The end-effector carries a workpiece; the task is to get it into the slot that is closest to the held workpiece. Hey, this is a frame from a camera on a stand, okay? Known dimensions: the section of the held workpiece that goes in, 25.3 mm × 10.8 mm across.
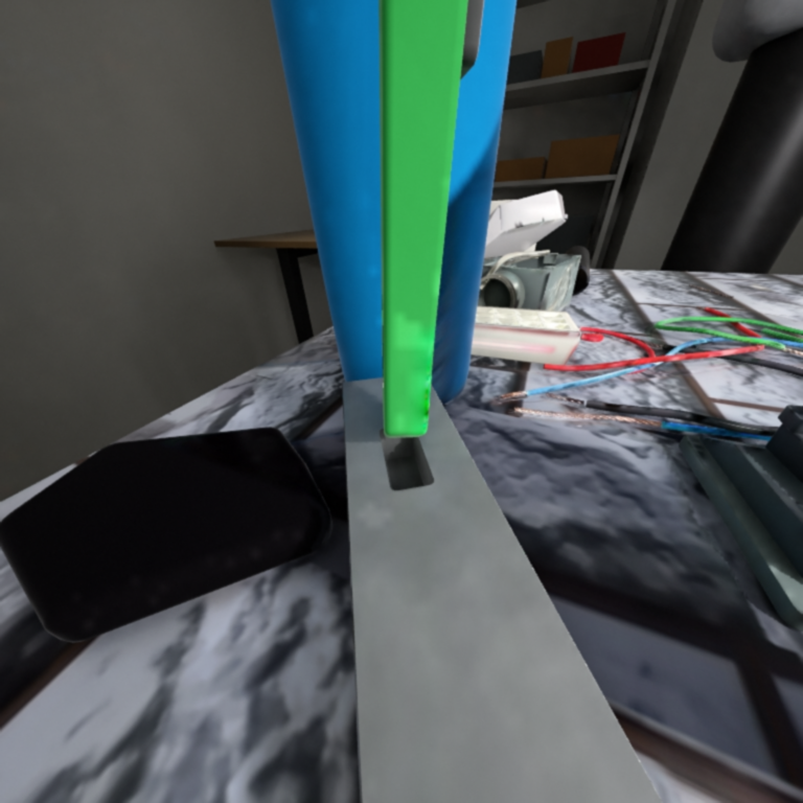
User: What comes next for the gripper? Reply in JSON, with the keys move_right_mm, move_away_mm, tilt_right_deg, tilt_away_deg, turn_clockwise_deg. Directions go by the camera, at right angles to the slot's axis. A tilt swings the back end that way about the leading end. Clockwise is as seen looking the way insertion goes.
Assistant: {"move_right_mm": 0.4, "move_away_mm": -3.8, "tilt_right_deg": -4, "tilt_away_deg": 0, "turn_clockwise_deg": -6}
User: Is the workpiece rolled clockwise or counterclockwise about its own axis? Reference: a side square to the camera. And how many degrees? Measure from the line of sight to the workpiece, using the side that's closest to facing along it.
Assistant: 6° counterclockwise
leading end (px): (401, 427)
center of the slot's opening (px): (403, 453)
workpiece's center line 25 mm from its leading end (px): (404, 349)
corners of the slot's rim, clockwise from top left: (378, 429), (413, 424), (435, 484), (391, 491)
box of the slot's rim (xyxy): [378, 424, 435, 491]
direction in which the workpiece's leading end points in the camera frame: [-0.03, 0.83, 0.55]
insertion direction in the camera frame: [0.03, 0.83, 0.55]
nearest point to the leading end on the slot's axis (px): (403, 435)
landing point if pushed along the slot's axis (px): (402, 444)
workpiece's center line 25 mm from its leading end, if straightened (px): (398, 349)
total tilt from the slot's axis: 4°
